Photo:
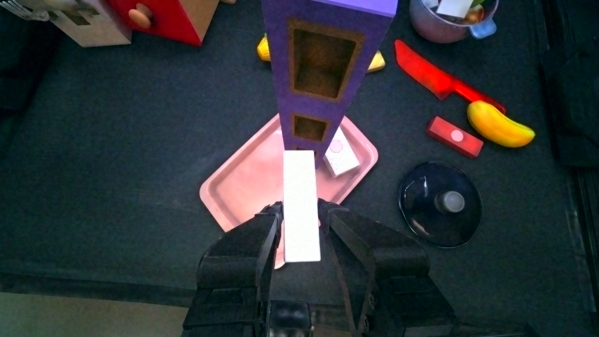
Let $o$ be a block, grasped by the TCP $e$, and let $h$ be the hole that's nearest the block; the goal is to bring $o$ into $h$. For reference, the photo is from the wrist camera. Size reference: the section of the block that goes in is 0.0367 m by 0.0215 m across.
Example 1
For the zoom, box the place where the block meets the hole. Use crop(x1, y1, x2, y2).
crop(180, 80, 400, 300)
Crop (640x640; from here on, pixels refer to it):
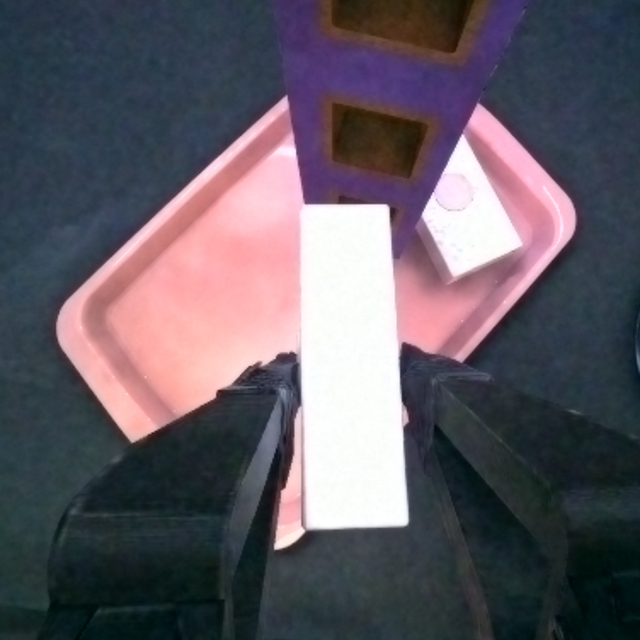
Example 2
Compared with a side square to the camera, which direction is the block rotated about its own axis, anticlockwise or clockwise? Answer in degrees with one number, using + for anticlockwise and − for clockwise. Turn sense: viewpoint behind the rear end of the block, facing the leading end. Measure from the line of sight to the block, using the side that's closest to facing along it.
-3
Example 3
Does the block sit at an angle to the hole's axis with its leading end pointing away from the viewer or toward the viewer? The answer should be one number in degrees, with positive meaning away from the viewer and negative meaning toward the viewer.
+9
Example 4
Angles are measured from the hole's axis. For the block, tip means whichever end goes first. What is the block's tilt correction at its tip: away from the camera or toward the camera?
The tip needs 9° toward the camera.
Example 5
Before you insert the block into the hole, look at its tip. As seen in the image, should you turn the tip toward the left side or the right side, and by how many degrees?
The right side, 15 degrees
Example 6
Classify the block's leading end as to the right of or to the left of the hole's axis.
left
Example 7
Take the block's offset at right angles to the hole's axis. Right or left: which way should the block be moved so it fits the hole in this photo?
right
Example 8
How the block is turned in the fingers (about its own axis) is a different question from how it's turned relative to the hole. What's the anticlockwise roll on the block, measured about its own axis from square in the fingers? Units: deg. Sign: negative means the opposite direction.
+1
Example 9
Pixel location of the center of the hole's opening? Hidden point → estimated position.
[375, 144]
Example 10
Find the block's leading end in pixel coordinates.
[341, 233]
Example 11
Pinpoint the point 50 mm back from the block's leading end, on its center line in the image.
[347, 427]
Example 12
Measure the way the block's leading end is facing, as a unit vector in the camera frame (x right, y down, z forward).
[-0.03, -0.94, 0.35]
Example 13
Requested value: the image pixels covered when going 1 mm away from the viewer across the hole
1.4
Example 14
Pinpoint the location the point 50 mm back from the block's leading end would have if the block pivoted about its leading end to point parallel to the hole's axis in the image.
[294, 422]
